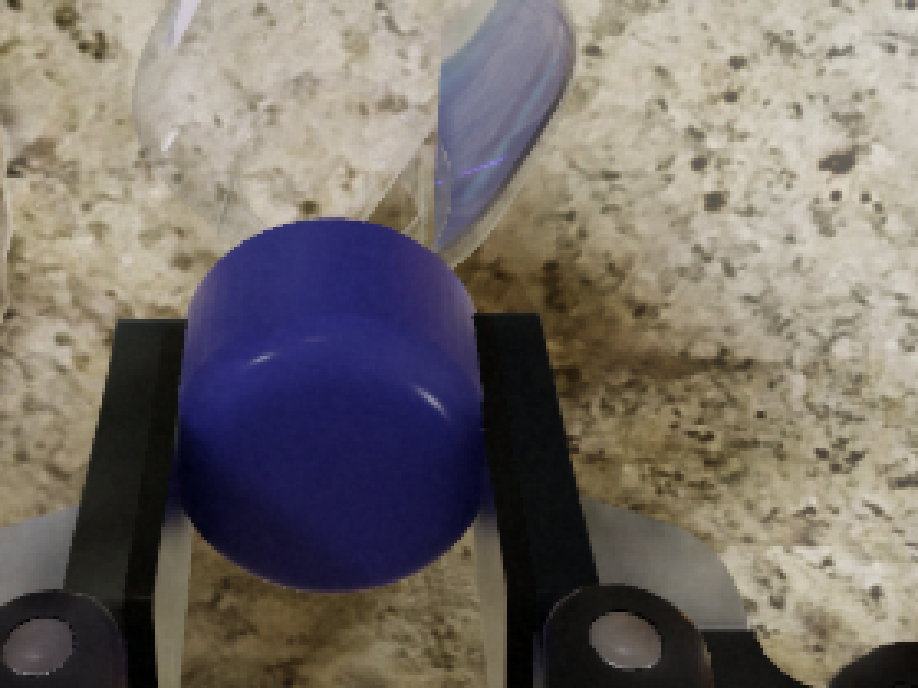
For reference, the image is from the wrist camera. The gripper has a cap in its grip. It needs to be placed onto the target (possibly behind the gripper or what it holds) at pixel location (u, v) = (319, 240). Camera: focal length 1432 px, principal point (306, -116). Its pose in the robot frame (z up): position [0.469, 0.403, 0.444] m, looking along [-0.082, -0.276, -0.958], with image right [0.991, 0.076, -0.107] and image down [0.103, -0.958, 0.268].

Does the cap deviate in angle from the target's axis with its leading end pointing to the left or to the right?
Left
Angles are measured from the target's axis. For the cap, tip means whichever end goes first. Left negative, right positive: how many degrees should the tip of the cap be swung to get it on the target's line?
5°
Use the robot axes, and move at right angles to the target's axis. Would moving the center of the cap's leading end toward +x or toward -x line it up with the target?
-x
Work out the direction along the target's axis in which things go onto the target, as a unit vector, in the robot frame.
[0.00, 0.00, -1.00]
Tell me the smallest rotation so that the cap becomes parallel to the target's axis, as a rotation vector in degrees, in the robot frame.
[-2, -5, 0]
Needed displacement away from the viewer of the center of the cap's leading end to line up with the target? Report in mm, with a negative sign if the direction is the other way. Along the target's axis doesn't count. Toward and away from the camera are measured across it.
2.4
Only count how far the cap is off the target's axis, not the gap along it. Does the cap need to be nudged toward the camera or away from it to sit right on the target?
Away from it
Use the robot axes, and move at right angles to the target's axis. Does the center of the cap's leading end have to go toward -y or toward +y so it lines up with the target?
-y
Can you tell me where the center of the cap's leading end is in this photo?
(331, 347)
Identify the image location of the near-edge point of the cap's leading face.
(354, 217)
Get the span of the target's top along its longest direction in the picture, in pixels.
210
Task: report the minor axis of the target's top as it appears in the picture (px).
186
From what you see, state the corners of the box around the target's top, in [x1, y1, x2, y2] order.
[217, 145, 423, 332]
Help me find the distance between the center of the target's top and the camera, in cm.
18.0 cm
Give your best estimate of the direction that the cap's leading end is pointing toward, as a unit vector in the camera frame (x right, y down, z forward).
[0.02, -0.31, 0.95]
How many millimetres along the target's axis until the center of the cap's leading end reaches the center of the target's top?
25.0 mm
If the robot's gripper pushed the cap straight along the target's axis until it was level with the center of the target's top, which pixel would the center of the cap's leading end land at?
(349, 228)
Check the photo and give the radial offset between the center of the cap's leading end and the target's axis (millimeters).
4.1
